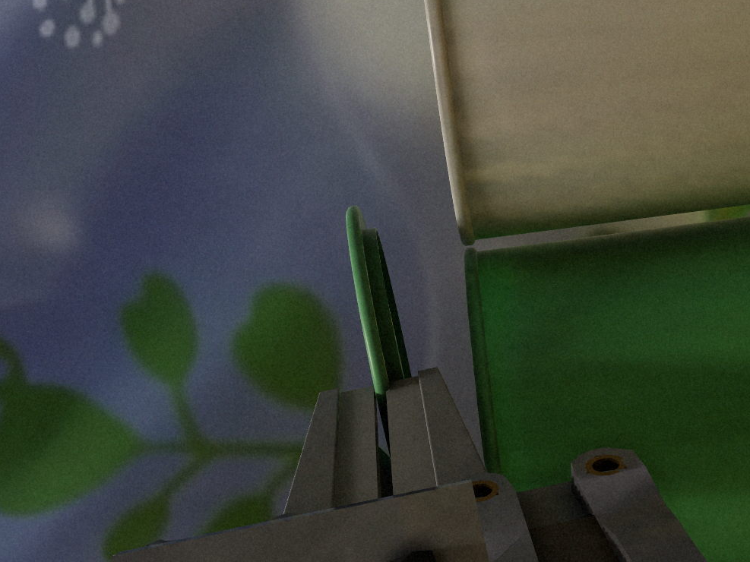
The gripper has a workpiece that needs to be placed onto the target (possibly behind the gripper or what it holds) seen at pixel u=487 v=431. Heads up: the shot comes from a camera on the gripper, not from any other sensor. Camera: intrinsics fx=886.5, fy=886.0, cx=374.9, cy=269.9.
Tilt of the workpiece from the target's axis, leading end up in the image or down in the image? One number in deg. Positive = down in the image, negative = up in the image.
-5.7
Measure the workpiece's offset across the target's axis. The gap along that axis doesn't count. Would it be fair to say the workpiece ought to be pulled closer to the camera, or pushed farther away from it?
pushed
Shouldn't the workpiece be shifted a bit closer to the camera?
No
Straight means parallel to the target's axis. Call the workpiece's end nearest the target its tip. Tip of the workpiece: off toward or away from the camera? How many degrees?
Away, 4.4°
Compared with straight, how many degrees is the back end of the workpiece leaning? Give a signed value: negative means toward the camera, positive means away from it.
-4.4°
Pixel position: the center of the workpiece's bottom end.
x=405, y=363
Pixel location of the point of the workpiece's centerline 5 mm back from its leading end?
x=386, y=367
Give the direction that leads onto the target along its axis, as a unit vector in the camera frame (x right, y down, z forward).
[0.98, -0.12, -0.13]
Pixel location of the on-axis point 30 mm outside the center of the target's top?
x=381, y=441
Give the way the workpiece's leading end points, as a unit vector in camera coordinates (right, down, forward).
[0.98, -0.21, -0.04]
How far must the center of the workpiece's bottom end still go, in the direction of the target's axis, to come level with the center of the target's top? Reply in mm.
19 mm
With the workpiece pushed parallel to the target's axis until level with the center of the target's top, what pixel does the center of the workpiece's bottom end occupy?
x=476, y=356
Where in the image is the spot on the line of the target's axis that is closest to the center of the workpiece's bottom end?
x=420, y=437
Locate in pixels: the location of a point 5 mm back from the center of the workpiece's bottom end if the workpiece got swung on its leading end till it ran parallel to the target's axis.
x=386, y=365
